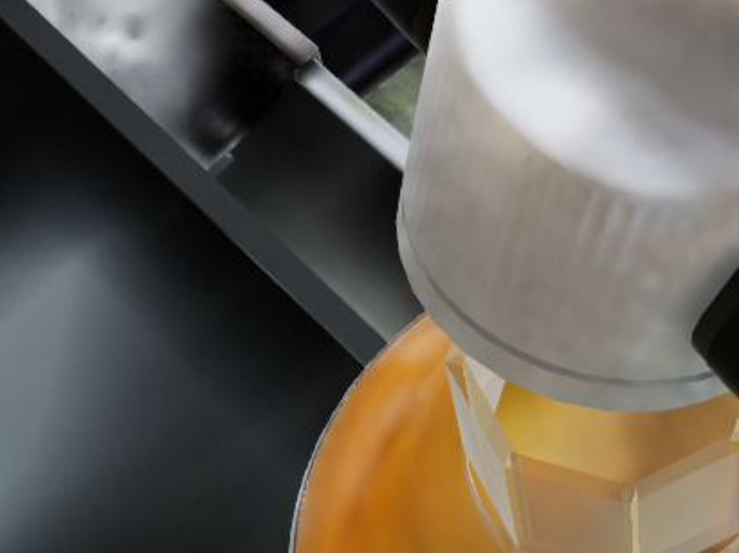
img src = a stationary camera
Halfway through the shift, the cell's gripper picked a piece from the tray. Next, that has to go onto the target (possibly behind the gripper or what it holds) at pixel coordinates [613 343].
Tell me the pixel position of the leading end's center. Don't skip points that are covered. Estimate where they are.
x=601, y=244

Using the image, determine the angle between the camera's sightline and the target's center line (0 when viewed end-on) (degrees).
21°

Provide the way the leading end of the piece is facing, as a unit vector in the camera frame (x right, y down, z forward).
[-0.06, 0.56, 0.83]

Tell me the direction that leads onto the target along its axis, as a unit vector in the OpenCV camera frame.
[0.17, 0.34, 0.93]

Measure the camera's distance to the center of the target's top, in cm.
21.1 cm

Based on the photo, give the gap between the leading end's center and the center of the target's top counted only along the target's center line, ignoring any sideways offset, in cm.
0.74 cm

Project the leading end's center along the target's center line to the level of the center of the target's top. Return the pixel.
x=603, y=282

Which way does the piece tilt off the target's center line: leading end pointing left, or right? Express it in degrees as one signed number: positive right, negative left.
-13

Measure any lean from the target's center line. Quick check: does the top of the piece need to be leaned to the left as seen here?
Yes.

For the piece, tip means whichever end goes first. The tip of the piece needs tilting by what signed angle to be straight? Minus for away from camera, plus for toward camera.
-14°

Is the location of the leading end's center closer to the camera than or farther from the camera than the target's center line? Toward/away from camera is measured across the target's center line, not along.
Farther

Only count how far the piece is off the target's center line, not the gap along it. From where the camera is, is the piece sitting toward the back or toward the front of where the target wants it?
back

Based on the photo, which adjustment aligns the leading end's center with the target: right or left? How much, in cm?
Right, 0.06 cm

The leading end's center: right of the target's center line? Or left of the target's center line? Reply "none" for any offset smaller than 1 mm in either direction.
none

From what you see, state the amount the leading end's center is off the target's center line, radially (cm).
0.52 cm
